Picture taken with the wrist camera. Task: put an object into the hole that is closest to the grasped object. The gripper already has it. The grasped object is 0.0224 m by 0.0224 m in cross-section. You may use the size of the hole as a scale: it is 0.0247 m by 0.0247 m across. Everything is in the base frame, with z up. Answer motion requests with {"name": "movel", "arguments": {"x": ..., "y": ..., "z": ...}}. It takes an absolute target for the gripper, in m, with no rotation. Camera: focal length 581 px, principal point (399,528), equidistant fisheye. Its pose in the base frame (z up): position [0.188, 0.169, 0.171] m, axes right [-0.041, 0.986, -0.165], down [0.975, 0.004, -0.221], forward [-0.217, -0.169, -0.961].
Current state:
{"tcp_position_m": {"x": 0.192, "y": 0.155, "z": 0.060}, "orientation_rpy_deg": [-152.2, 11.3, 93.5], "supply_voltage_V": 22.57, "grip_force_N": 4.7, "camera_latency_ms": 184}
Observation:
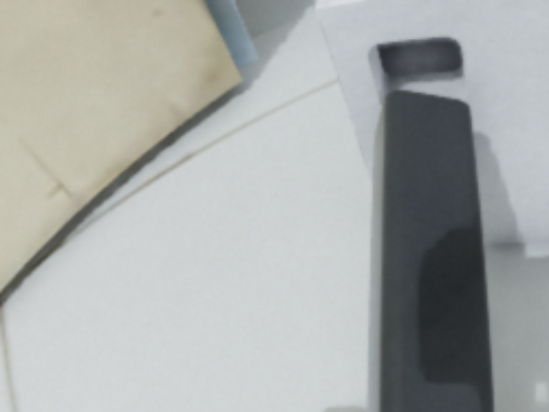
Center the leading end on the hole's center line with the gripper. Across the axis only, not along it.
{"name": "movel", "arguments": {"x": 0.192, "y": 0.155, "z": 0.066}}
